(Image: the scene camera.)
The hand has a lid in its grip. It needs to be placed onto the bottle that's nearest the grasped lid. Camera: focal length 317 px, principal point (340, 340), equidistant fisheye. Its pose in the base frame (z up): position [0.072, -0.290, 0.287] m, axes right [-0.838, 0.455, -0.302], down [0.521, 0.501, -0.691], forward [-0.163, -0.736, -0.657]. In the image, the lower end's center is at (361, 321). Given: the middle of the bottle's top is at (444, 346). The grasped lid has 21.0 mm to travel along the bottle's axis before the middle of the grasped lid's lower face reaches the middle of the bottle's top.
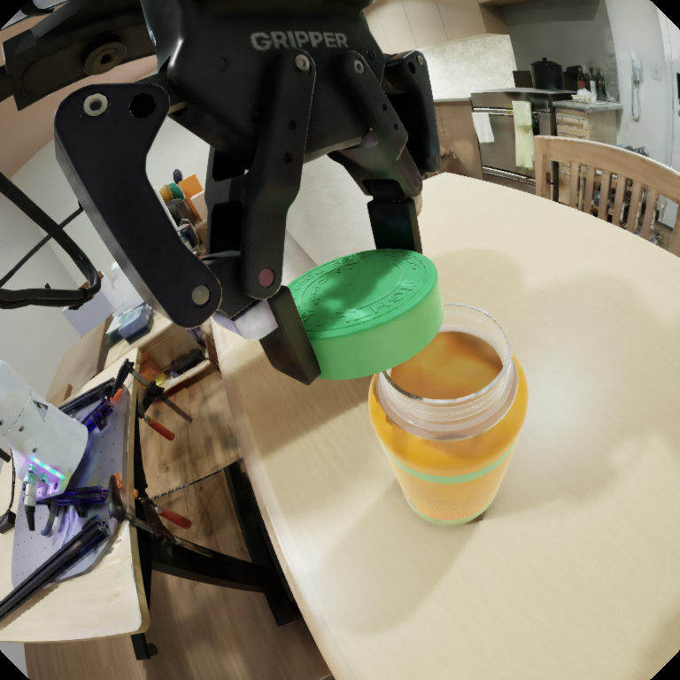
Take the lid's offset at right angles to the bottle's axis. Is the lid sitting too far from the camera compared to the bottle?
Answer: Yes
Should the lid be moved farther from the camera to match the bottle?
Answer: No
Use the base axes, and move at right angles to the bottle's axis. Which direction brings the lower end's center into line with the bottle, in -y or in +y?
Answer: +y
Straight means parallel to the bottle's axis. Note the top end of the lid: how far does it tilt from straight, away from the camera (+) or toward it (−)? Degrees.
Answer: 8°
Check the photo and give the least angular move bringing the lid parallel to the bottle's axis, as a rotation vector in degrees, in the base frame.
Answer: [-7, 4, 0]
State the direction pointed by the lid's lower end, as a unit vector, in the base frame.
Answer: [0.07, 0.12, -0.99]
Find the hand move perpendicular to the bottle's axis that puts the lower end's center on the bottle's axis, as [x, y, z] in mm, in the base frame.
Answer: [-26.9, 20.5, 0.0]
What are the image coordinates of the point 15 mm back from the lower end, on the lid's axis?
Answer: (351, 290)
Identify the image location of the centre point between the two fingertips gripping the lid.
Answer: (360, 327)
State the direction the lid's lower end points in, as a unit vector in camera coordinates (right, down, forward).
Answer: [0.29, 0.78, 0.55]
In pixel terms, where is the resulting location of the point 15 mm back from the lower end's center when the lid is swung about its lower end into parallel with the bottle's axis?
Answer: (351, 293)
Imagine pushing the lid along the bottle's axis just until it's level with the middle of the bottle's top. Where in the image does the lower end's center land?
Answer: (372, 353)
